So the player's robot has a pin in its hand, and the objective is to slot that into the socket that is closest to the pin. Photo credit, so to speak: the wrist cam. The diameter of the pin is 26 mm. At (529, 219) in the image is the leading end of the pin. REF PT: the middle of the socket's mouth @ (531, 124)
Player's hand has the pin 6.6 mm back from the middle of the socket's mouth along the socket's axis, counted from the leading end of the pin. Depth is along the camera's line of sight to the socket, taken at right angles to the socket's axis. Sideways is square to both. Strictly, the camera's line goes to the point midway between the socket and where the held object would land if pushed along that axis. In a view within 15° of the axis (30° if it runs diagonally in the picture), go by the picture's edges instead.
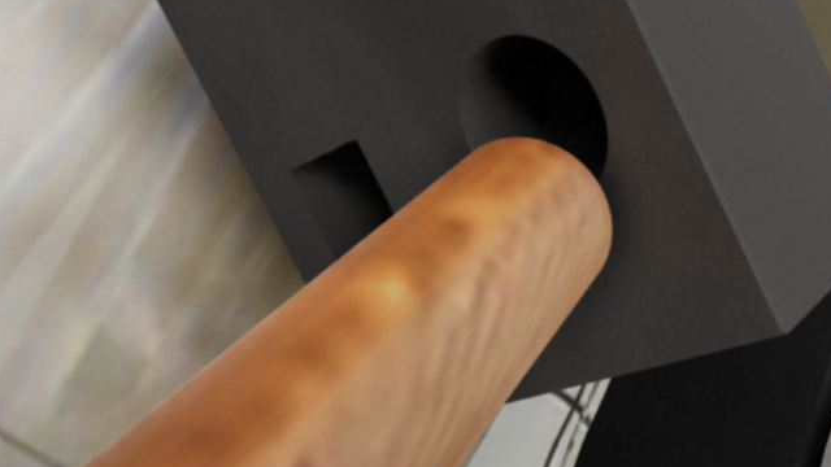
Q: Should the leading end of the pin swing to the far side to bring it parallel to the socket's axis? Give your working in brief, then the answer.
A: Leading end at (529, 219)
50 mm back along its center line: (388, 367)
If it were straight, that would be at (281, 374)
The difference has a component of 77.3 px to the near side
At about 5.29 px/mm, that's 77.3 / 5.29 = 14.6 mm
Its rear end leans asin(14.6 / 50) = 17° that way, so its leading end points to the far side
Answer: no

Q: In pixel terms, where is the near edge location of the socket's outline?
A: (592, 86)

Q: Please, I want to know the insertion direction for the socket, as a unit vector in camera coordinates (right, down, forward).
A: [0.52, -0.36, 0.78]

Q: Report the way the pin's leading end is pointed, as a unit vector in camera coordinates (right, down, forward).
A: [0.24, -0.33, 0.91]

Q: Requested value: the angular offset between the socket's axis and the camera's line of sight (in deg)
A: 41

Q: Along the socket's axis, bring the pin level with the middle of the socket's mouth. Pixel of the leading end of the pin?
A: (554, 203)
